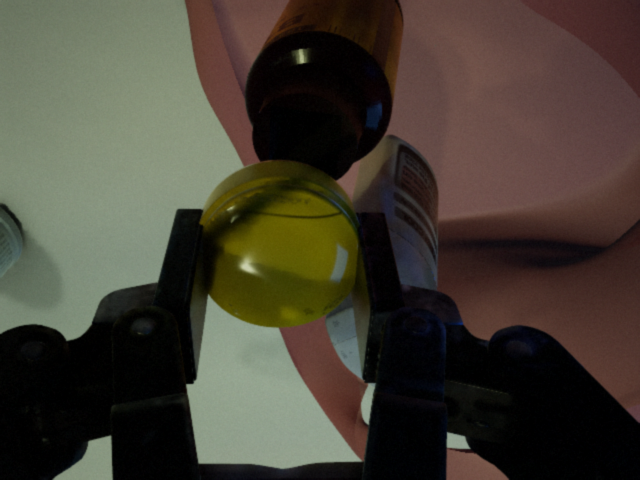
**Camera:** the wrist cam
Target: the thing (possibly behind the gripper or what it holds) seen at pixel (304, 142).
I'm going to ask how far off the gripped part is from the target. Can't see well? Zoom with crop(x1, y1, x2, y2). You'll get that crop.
crop(10, 20, 380, 390)
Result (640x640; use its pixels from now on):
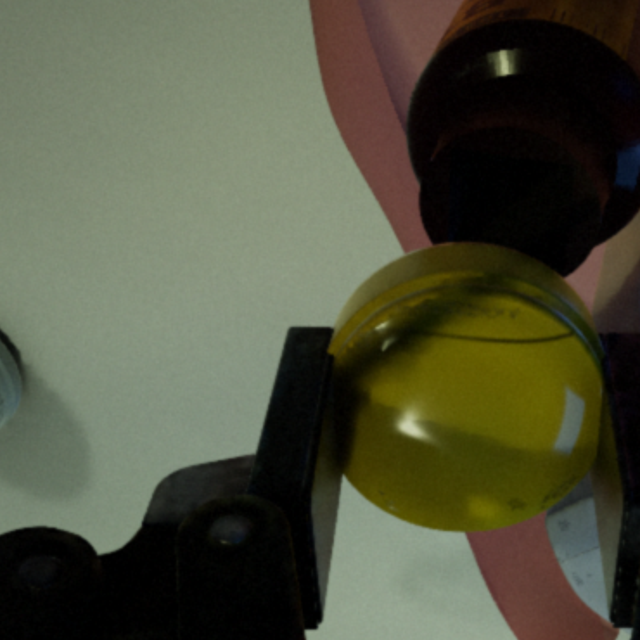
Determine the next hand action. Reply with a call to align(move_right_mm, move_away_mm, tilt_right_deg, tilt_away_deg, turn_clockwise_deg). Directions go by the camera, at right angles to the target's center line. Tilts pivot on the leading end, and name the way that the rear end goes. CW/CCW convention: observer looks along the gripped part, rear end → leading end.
align(-1.3, -3.6, -10, 10, 0)
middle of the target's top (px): (509, 212)
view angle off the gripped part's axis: 30°
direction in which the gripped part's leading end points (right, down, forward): [-0.07, -0.51, 0.86]
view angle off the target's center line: 31°
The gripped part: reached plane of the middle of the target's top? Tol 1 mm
no
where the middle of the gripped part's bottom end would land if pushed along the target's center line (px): (510, 232)
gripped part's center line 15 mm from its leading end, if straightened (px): (443, 433)
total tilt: 14°
